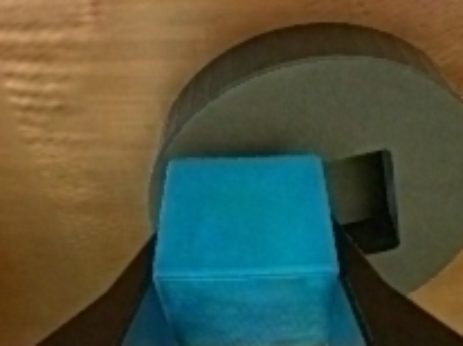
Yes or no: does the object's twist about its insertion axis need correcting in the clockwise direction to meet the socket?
No

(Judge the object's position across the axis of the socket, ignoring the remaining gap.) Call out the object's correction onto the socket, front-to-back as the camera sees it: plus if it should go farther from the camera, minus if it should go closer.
+15 mm

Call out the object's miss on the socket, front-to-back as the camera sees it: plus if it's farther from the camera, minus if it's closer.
-15 mm

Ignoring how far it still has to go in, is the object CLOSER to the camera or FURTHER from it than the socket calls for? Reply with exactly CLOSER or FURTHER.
CLOSER

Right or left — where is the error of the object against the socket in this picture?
Left

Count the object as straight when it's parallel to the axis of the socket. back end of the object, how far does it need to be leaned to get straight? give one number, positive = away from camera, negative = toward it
-7°
